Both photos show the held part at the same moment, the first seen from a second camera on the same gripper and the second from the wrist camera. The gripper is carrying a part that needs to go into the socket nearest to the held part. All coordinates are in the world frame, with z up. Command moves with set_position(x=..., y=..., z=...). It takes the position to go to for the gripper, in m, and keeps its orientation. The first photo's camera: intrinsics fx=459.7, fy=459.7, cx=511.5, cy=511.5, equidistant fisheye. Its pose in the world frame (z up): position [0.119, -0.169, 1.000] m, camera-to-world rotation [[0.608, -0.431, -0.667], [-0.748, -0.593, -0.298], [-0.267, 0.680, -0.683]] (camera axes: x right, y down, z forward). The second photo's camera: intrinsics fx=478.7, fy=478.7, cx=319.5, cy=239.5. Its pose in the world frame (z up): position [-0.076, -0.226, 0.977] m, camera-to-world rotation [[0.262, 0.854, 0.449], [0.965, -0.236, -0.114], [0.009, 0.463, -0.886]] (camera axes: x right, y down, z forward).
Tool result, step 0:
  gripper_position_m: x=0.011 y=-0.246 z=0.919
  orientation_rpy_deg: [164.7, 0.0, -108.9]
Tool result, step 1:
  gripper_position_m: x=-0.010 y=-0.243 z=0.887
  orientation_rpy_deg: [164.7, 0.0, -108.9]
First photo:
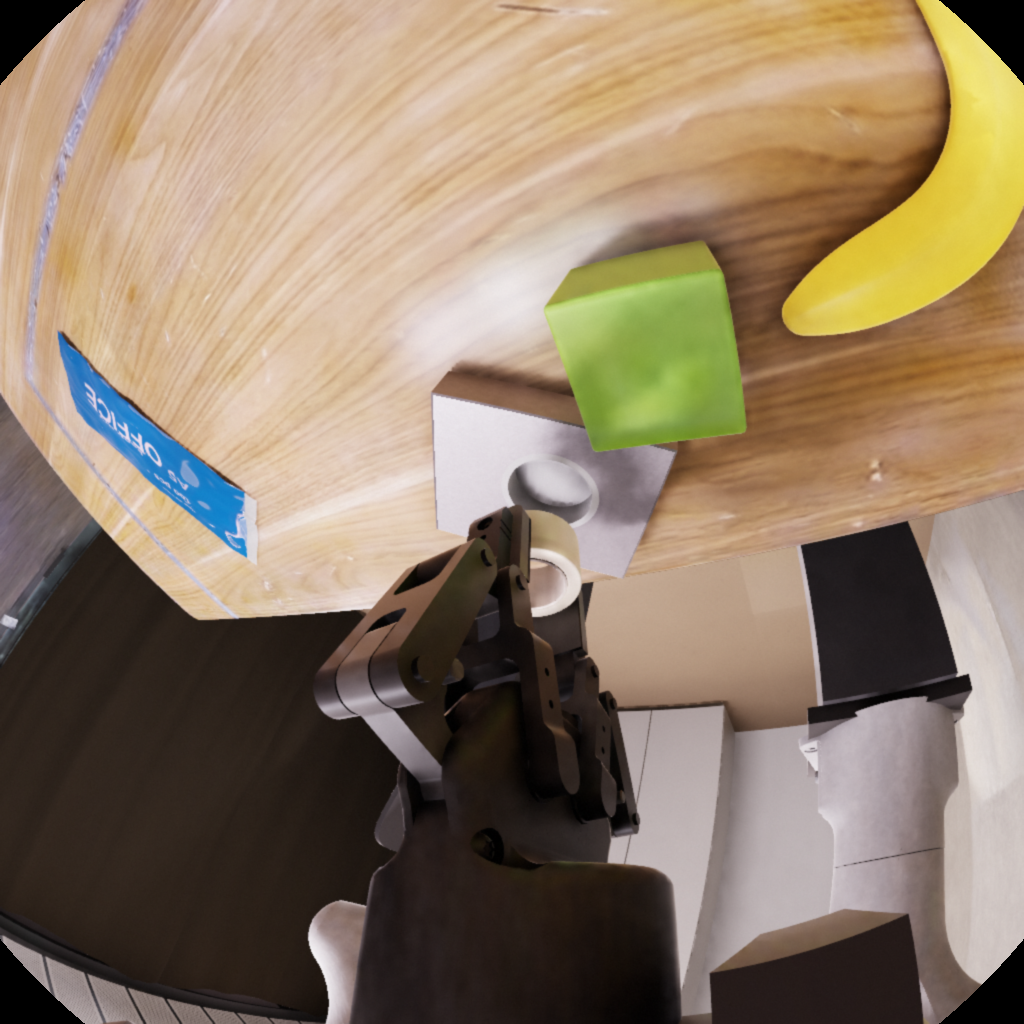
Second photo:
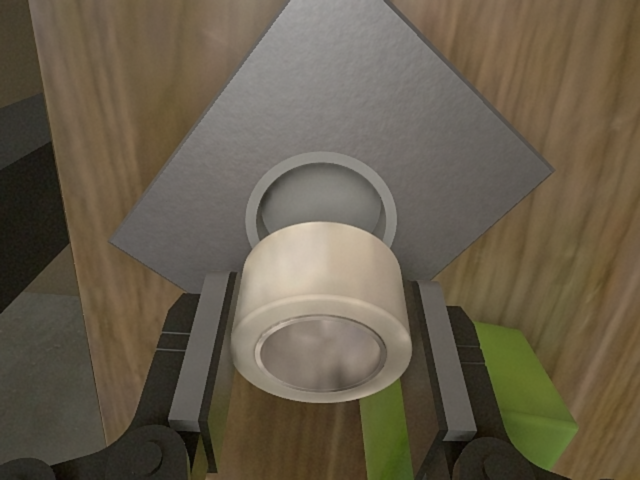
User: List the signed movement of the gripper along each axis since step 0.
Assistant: x=-0.021 y=0.003 z=-0.032

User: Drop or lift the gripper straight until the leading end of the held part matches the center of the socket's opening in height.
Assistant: set_position(x=-0.010, y=-0.243, z=0.854)

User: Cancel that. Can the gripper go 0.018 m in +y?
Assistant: set_position(x=-0.010, y=-0.225, z=0.887)
